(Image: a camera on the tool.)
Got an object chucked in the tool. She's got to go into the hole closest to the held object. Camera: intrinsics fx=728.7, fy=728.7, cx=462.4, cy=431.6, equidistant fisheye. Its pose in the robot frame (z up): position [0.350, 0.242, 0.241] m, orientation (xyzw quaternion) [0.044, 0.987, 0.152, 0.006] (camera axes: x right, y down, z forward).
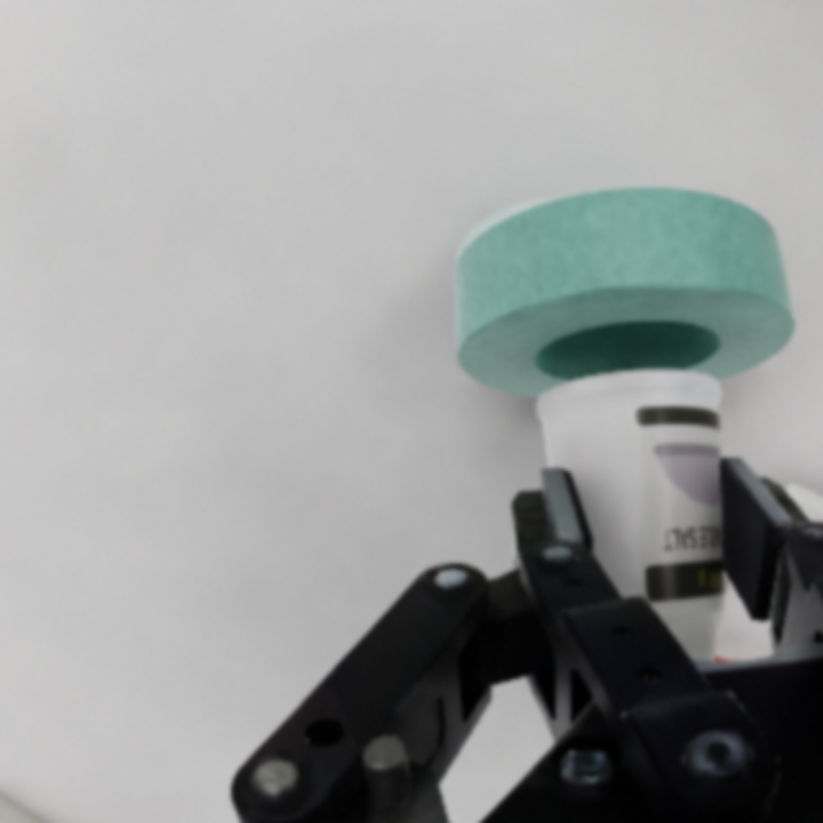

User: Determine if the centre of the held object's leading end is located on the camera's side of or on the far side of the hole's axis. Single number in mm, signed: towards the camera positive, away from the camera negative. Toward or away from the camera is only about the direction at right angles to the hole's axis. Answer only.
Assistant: -2

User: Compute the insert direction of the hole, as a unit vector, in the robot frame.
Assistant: [-0.04, -0.86, -0.50]

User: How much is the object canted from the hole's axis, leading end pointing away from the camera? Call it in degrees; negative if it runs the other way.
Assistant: -2

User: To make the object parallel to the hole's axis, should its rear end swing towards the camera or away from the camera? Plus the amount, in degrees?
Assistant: 2 deg towards

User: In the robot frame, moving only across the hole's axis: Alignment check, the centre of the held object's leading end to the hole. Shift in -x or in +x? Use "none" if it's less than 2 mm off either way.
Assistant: none
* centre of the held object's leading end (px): x=628, y=391
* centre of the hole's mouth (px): x=627, y=355
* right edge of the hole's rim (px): x=721, y=345
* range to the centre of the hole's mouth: 17.5 cm
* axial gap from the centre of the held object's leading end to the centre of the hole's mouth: 8 mm
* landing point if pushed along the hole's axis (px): x=624, y=358
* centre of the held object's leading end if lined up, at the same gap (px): x=631, y=388
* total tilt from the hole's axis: 3 deg
